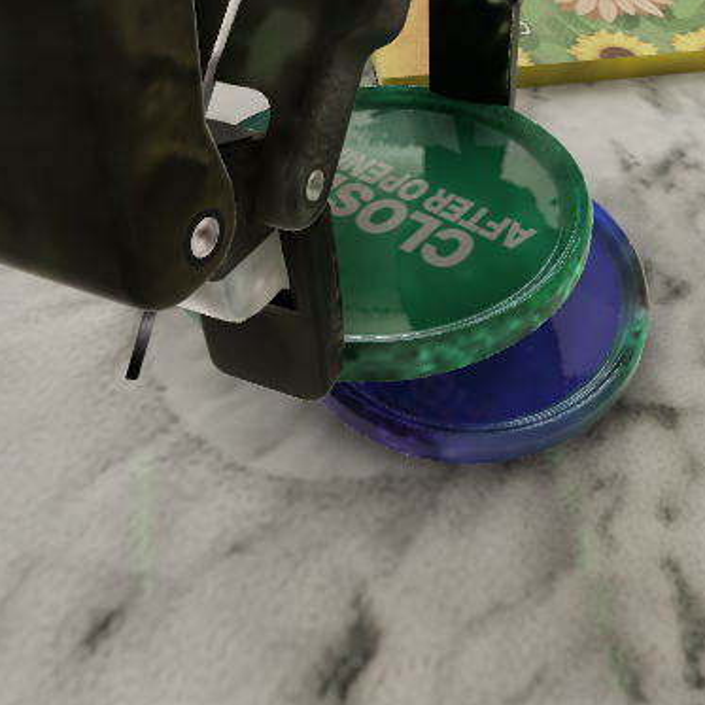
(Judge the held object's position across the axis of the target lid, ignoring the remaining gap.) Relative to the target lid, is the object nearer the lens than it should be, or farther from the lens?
Nearer
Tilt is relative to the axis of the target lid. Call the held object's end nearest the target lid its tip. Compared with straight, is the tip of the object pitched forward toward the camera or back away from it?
The tip is pitched forward toward the camera.
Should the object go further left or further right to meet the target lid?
right
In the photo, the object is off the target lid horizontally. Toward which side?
The left side
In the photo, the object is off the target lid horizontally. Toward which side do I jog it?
The right side
